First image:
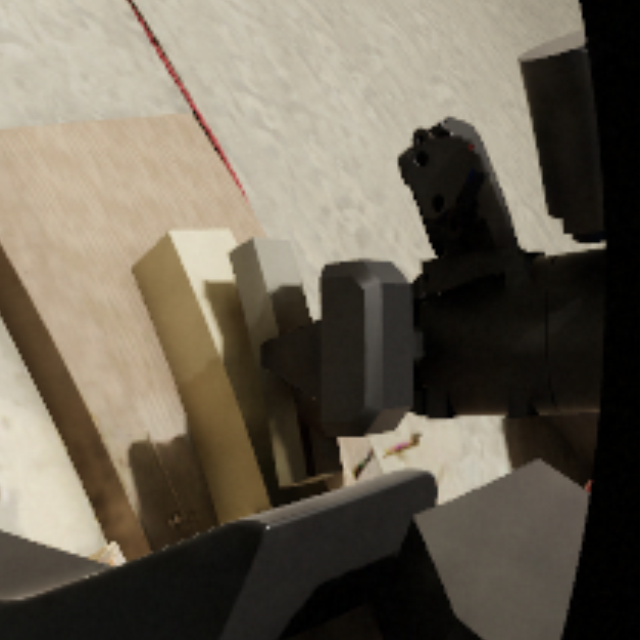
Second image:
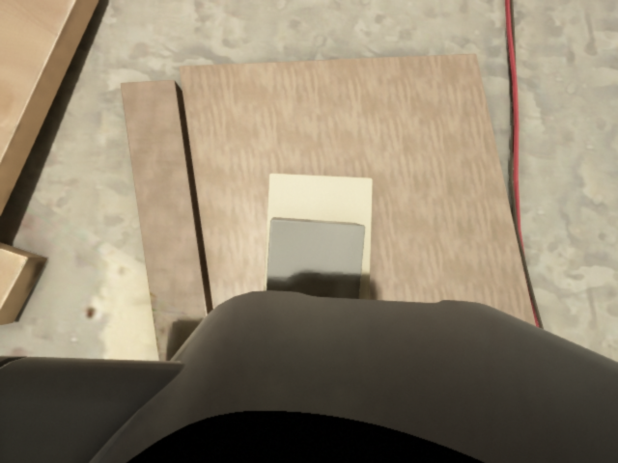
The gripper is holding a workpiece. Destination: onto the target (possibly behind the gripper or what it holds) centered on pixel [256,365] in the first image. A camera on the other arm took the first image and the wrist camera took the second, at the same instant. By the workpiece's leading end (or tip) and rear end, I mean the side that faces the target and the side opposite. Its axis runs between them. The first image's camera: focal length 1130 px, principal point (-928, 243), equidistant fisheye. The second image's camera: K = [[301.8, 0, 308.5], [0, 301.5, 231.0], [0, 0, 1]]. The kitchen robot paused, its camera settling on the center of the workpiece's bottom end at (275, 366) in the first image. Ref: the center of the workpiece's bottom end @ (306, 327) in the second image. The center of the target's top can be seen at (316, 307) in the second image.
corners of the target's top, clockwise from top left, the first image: (167, 228), (230, 227), (334, 505), (275, 525)
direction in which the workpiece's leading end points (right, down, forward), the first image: [-0.01, 0.40, 0.92]
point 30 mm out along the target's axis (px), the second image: (319, 319)
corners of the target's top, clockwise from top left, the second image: (268, 172), (373, 177), (366, 451), (254, 448)
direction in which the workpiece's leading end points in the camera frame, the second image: [-0.09, -0.10, 0.99]
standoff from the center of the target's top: 14 mm
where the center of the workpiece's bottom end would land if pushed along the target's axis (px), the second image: (306, 321)
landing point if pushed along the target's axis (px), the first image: (256, 381)

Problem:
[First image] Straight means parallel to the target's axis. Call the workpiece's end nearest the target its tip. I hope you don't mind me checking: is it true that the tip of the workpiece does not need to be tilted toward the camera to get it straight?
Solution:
Yes

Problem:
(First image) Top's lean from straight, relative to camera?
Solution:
2° away from the camera.

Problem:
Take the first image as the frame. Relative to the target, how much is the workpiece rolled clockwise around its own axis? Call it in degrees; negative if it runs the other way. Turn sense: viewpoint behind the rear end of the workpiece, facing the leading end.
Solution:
1

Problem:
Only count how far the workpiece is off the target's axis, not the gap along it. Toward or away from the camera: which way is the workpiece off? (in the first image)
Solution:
Toward the camera

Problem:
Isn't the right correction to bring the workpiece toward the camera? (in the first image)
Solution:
No

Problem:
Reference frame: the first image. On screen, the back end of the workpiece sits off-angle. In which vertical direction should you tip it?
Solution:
Up

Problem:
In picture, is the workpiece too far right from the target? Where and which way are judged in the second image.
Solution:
No
